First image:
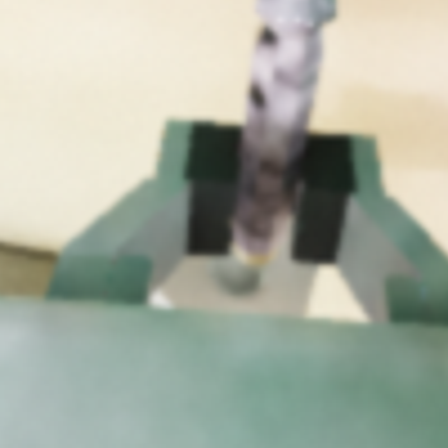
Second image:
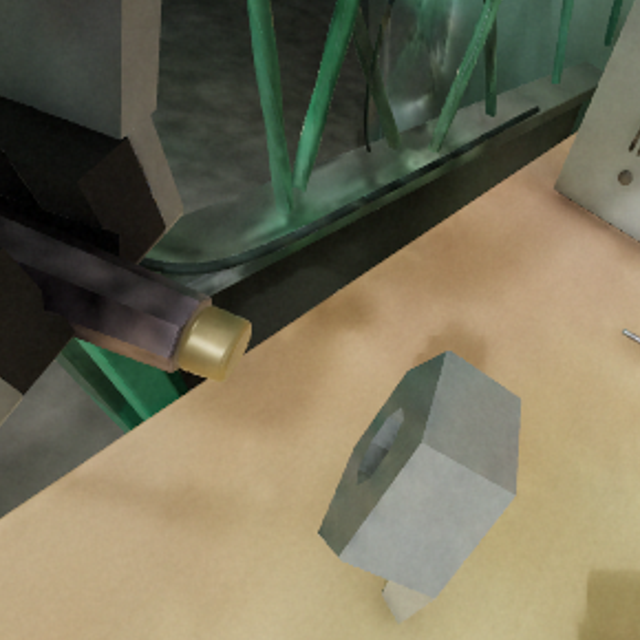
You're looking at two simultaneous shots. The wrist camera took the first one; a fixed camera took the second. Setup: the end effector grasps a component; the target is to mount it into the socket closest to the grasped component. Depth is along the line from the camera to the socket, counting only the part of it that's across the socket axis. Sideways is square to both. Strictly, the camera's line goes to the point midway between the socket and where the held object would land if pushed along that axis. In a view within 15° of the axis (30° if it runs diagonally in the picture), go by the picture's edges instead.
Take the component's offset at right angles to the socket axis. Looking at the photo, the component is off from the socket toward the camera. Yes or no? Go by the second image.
Yes
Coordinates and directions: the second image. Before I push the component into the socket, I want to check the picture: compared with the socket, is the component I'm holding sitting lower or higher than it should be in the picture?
higher
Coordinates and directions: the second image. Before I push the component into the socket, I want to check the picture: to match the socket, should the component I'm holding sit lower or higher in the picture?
lower
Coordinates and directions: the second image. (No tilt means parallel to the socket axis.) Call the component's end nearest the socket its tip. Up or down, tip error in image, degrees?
Up 8°
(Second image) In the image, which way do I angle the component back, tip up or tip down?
Tip down
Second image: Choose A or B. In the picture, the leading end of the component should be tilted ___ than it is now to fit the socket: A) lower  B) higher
A
